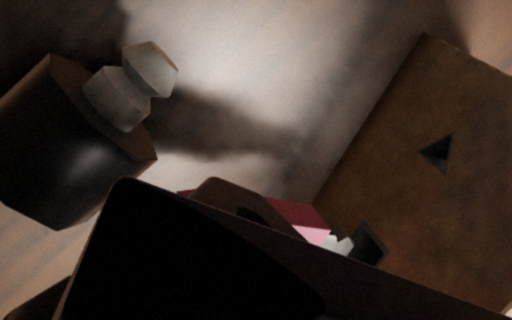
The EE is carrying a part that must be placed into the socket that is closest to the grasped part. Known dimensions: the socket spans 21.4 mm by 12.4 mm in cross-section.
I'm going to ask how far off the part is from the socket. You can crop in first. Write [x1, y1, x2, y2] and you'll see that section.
[250, 130, 440, 320]
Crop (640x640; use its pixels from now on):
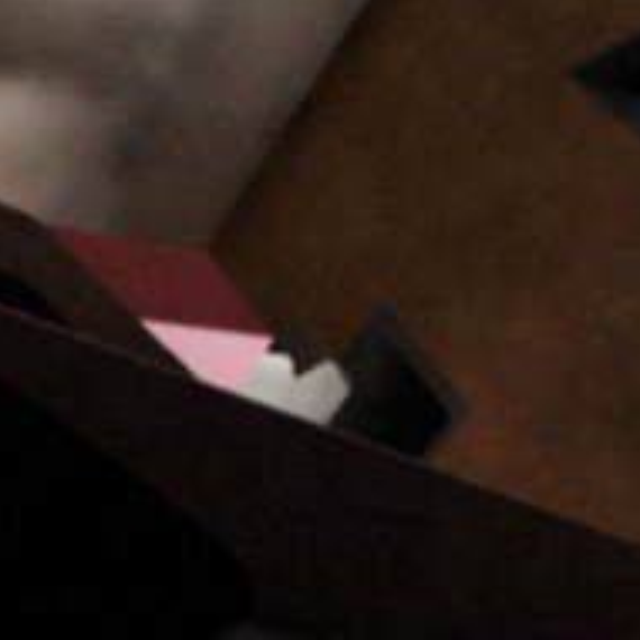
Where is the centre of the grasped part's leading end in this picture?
[316, 401]
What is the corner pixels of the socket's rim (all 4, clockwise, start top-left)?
[377, 324], [451, 416], [326, 577], [263, 481]
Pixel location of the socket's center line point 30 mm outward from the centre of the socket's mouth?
[108, 426]
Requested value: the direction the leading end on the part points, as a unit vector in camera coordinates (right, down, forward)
[0.81, 0.19, 0.56]
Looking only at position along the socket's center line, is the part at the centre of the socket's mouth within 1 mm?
no
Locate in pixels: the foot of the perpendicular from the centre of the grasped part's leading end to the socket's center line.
[257, 441]
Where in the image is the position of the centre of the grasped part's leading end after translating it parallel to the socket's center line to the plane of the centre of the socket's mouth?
[412, 413]
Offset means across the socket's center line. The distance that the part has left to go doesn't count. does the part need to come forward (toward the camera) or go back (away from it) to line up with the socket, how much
back, 7.1 mm
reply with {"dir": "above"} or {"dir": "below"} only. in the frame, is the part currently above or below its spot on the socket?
{"dir": "above"}
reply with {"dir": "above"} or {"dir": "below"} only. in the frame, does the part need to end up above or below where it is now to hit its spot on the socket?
{"dir": "below"}
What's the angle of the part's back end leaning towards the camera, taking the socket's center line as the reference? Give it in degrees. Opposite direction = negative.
1
